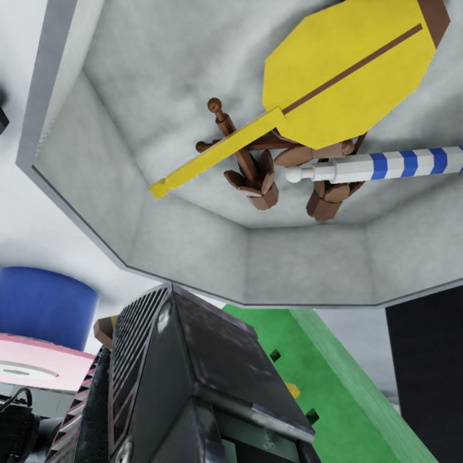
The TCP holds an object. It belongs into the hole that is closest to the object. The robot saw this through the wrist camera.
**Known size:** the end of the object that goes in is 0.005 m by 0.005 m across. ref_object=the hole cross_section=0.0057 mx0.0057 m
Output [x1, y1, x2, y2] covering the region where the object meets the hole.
[260, 360, 360, 460]
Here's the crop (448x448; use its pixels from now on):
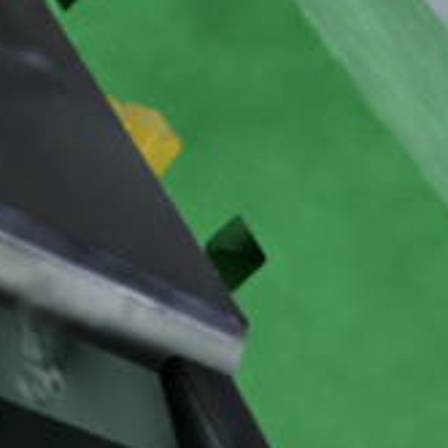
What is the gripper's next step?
Swing the object's rear end 7.0 degrees nearer to the camera, pivoting on its leading end. Roll it 8.2 degrees clockwise, as seen from its rear end. Move the object 7.8 mm toward the bottom of the picture and 1.7 mm nearer to the camera. Then guide it straight in.
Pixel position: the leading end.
(157, 146)
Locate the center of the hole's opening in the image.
(234, 253)
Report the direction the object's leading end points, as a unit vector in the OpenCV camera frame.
[0.73, 0.44, 0.52]
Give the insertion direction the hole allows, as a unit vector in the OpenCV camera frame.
[0.65, 0.45, 0.61]
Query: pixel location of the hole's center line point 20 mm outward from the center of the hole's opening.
(131, 226)
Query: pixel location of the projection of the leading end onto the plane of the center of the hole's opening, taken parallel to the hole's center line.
(233, 171)
